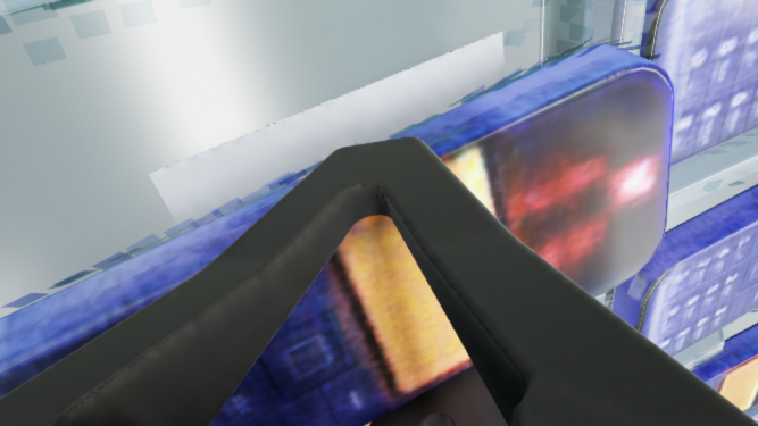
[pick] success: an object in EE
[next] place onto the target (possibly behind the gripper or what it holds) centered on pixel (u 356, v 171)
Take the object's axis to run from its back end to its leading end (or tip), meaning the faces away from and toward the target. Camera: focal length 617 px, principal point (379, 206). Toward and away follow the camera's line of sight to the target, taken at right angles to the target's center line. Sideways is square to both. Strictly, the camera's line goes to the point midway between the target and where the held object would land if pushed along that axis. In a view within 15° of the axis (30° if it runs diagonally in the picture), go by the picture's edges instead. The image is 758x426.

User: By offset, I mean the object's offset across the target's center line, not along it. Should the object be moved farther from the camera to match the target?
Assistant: No

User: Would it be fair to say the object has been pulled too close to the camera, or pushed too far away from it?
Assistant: pushed

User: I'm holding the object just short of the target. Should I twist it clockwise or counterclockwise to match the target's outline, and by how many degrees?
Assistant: Clockwise, 1.6 degrees.

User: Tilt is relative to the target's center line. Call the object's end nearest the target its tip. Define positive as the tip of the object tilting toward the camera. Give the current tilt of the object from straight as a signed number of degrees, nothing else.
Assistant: -4.1

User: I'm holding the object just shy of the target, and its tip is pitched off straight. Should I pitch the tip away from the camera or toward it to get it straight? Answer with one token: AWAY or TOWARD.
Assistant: TOWARD

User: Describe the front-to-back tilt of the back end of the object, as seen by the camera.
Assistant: Leaning toward the camera

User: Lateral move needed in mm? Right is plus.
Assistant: 4.5 mm
